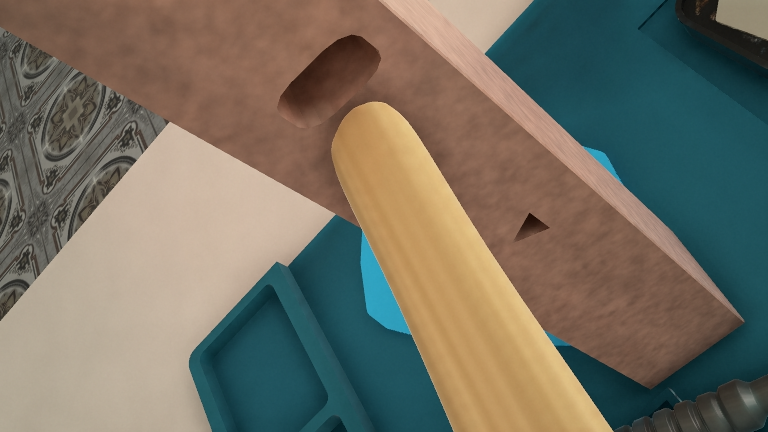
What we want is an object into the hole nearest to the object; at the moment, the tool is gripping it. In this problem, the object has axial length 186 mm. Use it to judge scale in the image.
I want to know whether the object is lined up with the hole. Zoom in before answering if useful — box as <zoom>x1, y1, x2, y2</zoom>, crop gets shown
<zoom>200, 0, 530, 330</zoom>
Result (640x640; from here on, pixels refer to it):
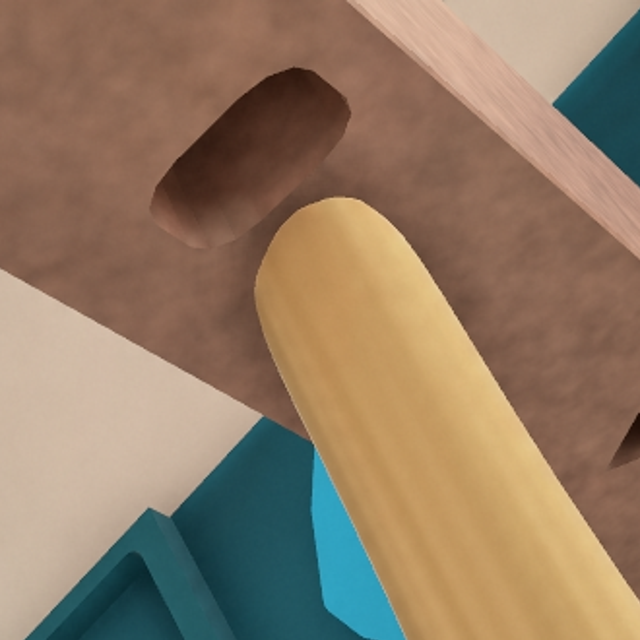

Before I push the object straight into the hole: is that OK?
No. Move the object 3 mm nearer to the camera. Then slide it straight in.
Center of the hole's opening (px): (250, 161)
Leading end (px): (300, 226)
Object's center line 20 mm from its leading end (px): (427, 459)
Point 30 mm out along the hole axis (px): (438, 525)
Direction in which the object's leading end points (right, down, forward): [-0.35, -0.68, 0.65]
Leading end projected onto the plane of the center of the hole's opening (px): (279, 186)
